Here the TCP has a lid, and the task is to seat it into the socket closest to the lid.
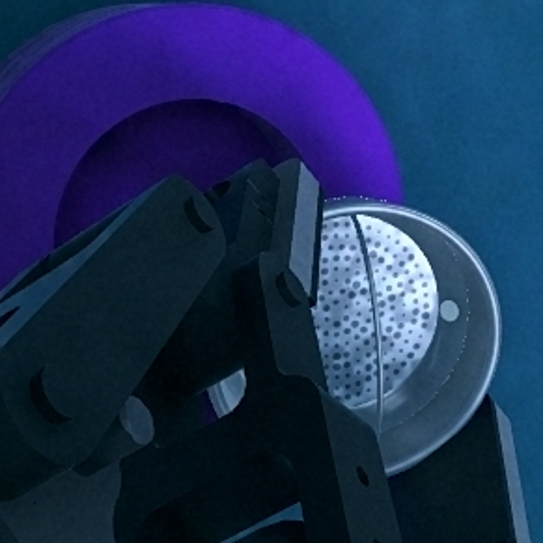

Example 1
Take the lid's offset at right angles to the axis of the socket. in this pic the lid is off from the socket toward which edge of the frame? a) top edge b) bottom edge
b
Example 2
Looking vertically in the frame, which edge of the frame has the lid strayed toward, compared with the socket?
The bottom edge
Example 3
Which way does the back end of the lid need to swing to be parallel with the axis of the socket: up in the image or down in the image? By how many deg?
Up, 9°
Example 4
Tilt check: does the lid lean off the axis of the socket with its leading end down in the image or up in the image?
Up
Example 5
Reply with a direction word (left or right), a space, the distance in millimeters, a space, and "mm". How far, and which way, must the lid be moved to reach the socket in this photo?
left 20.1 mm
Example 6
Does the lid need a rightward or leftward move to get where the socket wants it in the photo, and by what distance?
Leftward, 20.1 mm
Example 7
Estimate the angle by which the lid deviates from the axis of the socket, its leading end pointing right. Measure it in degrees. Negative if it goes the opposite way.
8
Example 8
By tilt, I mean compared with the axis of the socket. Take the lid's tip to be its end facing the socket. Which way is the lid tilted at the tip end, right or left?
Right
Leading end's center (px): [336, 312]
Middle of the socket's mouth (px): [192, 236]
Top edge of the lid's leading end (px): [340, 201]
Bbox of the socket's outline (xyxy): [53, 98, 321, 372]
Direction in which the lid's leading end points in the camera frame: [-0.17, -0.24, 0.96]
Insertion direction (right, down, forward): [-0.31, -0.09, 0.95]
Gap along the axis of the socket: 25.1 mm
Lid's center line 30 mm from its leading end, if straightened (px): [406, 359]
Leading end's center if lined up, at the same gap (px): [229, 262]
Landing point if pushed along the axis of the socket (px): [290, 282]
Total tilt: 12°
